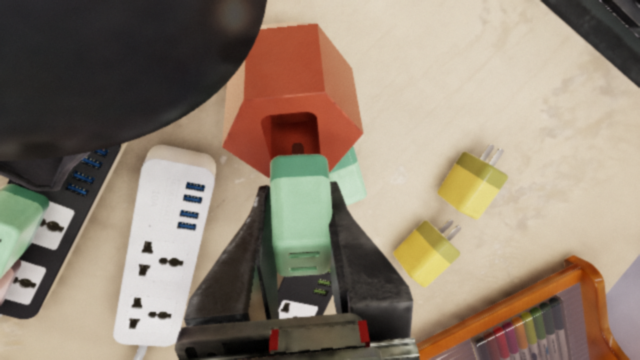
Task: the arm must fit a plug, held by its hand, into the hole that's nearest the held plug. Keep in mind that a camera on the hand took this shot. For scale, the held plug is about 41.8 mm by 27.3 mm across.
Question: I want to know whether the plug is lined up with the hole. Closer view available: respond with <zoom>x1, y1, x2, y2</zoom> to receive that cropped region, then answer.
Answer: <zoom>160, 90, 410, 340</zoom>
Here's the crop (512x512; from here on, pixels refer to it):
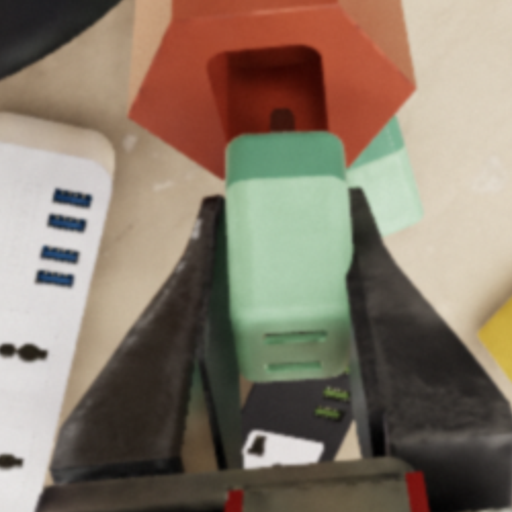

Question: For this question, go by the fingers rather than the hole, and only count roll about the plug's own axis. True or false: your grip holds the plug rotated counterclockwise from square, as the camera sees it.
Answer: False

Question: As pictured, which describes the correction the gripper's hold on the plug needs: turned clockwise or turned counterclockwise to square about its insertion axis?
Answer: It needs to be turned counterclockwise.

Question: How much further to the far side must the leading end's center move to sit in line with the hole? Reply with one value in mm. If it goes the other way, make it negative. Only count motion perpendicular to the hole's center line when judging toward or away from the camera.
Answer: -3.4

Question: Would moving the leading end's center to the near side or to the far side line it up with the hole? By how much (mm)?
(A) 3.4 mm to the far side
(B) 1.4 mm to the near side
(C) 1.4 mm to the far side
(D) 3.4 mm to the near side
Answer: D

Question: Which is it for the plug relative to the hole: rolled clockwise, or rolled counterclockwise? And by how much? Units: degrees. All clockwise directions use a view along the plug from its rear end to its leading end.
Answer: Clockwise, 6 deg

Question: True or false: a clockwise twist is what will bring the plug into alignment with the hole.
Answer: False

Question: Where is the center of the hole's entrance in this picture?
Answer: (271, 104)

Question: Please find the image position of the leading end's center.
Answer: (281, 124)

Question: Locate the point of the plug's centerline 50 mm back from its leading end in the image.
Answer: (291, 303)

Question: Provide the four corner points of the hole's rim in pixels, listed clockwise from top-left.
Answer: (201, 53), (320, 42), (330, 147), (230, 157)

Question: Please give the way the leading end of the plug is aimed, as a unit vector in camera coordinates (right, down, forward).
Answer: [-0.08, -0.84, 0.53]

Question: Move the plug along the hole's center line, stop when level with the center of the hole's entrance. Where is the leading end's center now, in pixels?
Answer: (280, 112)

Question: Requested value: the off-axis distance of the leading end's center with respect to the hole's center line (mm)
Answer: 4.1 mm
